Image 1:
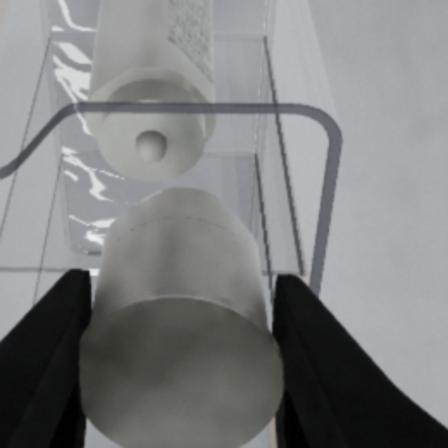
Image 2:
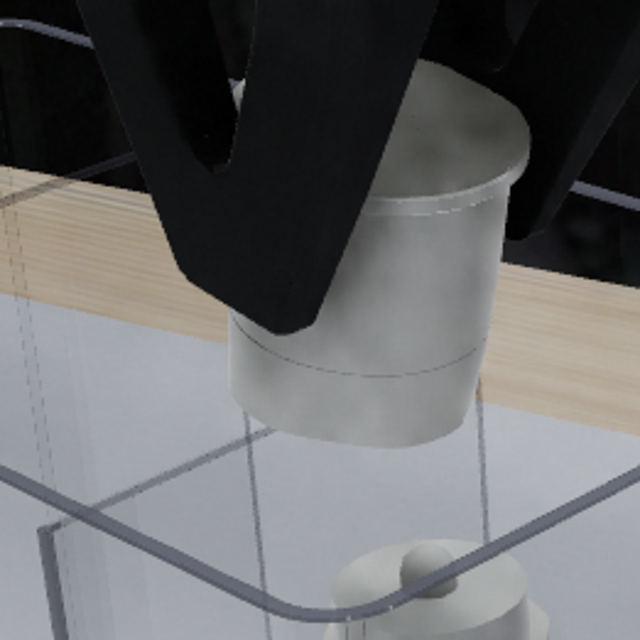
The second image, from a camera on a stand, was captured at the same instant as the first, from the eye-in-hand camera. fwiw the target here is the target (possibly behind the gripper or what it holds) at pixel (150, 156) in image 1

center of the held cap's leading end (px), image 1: [180, 254]
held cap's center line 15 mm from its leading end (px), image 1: [179, 321]
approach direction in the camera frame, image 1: [0.03, -0.55, 0.83]
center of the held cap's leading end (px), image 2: [355, 376]
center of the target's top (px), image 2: [427, 550]
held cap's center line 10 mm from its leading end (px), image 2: [363, 282]
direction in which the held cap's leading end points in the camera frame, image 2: [-0.09, 0.79, 0.61]
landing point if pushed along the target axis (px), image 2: [370, 562]
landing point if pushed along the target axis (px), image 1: [180, 167]
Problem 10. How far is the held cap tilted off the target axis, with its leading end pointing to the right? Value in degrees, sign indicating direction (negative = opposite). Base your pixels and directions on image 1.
1
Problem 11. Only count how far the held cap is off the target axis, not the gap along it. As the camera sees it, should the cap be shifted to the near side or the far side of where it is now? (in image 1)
the near side
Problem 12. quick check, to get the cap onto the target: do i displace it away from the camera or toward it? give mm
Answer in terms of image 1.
toward the camera, 2 mm
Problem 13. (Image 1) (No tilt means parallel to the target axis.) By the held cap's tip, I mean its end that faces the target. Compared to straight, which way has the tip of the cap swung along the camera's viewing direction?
Away from the camera
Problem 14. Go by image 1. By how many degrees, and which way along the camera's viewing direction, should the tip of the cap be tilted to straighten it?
12° toward the camera
